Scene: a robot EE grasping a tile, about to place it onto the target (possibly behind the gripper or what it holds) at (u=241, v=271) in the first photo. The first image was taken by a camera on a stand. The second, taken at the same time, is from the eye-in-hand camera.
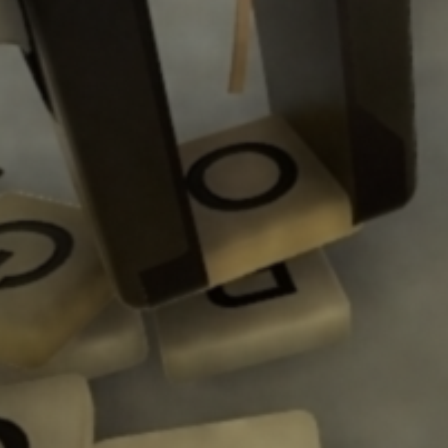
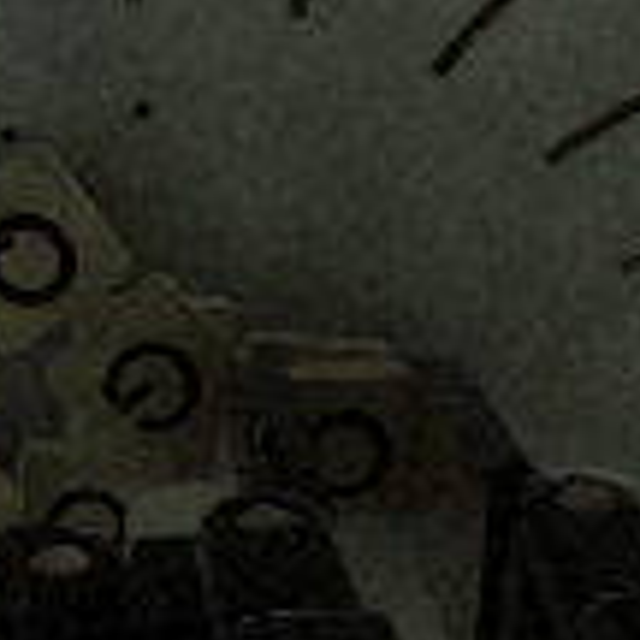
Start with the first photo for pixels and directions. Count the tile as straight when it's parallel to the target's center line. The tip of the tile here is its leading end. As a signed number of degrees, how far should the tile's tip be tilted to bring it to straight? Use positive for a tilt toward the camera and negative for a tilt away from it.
+4°
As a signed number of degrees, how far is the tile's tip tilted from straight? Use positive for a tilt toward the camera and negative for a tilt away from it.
-4°
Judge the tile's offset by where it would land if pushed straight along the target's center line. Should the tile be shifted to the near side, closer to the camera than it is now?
Yes
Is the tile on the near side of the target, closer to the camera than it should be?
No
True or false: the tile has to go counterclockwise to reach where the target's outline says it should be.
False.
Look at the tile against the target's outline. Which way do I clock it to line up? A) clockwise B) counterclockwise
A
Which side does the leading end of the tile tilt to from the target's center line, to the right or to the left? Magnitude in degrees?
4 deg right
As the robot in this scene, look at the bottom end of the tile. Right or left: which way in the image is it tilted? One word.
right
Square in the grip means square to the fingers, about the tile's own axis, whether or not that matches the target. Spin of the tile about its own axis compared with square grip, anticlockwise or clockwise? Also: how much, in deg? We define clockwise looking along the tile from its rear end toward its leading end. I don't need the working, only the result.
1 deg anticlockwise
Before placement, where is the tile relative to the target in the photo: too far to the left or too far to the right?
It's too far to the right.
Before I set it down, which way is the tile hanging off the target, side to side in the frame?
Right
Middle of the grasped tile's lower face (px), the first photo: (246, 210)
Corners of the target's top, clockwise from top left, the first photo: (138, 239), (304, 206), (355, 306), (160, 355)
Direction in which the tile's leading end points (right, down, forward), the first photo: [0.03, 0.82, 0.58]
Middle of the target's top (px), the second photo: (312, 418)
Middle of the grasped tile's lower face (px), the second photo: (337, 434)
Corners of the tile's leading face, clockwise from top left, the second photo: (261, 364), (419, 359), (408, 500), (256, 507)
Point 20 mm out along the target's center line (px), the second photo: (353, 487)
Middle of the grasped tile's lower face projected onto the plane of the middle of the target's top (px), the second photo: (323, 412)
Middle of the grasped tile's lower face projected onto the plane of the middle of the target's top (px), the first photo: (251, 264)
